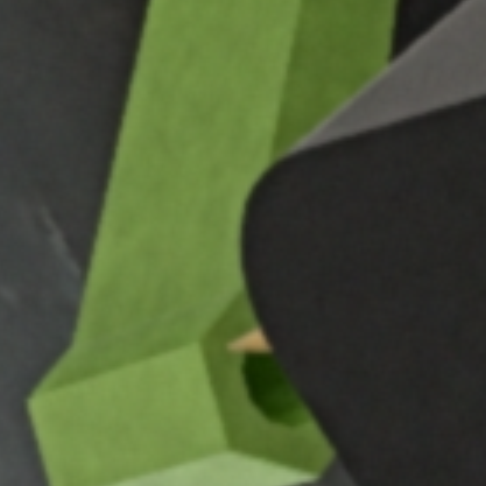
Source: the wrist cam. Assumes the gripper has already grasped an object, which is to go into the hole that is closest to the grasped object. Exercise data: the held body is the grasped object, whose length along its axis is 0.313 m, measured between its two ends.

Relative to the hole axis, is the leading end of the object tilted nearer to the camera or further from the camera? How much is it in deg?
Can't tell exactly from this view: probably between 16 degrees nearer and 13 degrees further. A closer look or another angle would help.
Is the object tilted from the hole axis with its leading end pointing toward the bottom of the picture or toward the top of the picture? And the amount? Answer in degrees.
Can't tell exactly from this view: probably between 21 degrees up and 9 degrees down. I'd look again from closer, or from another side.
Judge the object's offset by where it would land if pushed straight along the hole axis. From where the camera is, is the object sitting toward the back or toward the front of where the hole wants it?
front
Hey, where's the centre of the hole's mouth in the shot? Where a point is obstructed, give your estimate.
[289, 371]
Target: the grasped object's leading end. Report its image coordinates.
[229, 347]
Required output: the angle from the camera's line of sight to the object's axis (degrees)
35 degrees
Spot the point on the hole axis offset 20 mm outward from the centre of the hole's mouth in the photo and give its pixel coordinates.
[428, 327]
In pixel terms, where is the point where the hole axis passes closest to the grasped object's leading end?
[296, 369]
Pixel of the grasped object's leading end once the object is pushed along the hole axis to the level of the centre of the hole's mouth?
[223, 349]
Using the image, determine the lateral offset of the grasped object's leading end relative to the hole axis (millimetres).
7 mm
